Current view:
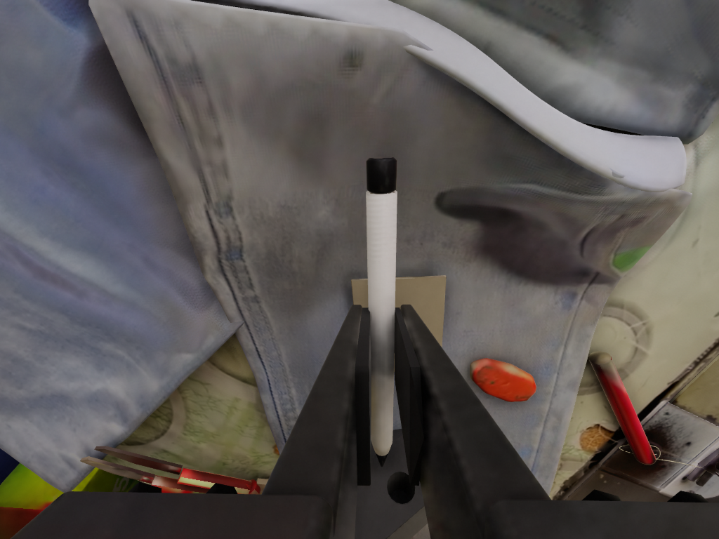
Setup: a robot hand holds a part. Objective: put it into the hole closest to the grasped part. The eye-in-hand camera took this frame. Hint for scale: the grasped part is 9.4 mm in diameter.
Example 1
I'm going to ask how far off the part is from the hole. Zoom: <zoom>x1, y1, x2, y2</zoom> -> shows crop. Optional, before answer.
<zoom>310, 420, 420, 530</zoom>
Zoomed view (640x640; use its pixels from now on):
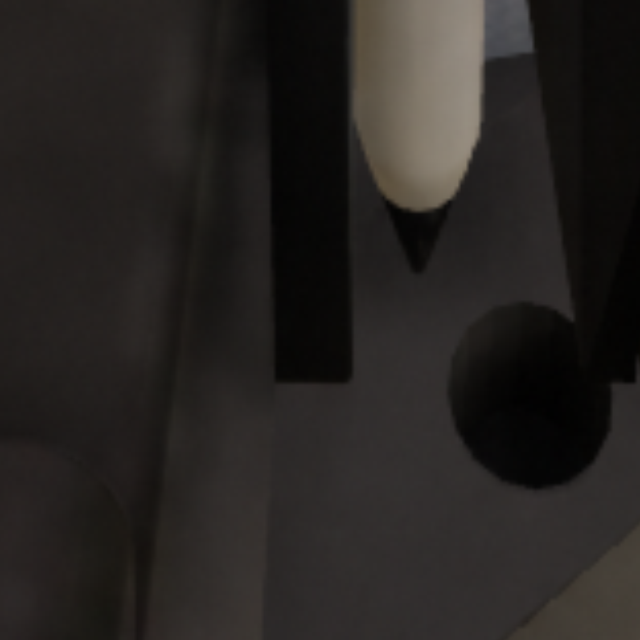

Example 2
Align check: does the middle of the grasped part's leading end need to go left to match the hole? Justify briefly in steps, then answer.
Leading end at (417, 274), hole at (529, 392)
Gap along the axis ≈ 3.9 mm
Pushed straight in, it lands at (417, 294)
Its miss has a component of 116.4 px left
Scale that way ≈ 12.77 px/mm
Offset = 116.4 / 12.77 = 9.1 mm
=> No

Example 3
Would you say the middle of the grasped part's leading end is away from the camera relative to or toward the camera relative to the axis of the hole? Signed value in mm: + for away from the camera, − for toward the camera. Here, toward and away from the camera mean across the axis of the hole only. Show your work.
Leading end at (417, 274), hole at (529, 392)
Gap along the axis ≈ 3.9 mm
Pushed straight in, it lands at (417, 294)
Its miss has a component of 83.3 px away from the camera
Scale that way ≈ 14.07 px/mm
Offset = 83.3 / 14.07 = 5.9 mm
=> 5.9

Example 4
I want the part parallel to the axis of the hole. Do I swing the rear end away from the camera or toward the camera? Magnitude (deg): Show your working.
If it were straight, the part would be seen about 21° from end-on
It's seen about 35° from end-on
Its rear end leans 35 - 21 = 14° away from the camera, so its leading end points toward the camera
=> Toward, 14 degrees

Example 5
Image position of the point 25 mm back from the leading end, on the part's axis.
(417, 49)

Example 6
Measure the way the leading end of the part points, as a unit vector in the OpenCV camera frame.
[0.03, 0.92, 0.39]

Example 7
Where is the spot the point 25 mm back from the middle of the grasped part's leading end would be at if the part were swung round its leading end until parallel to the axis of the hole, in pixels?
(417, 125)
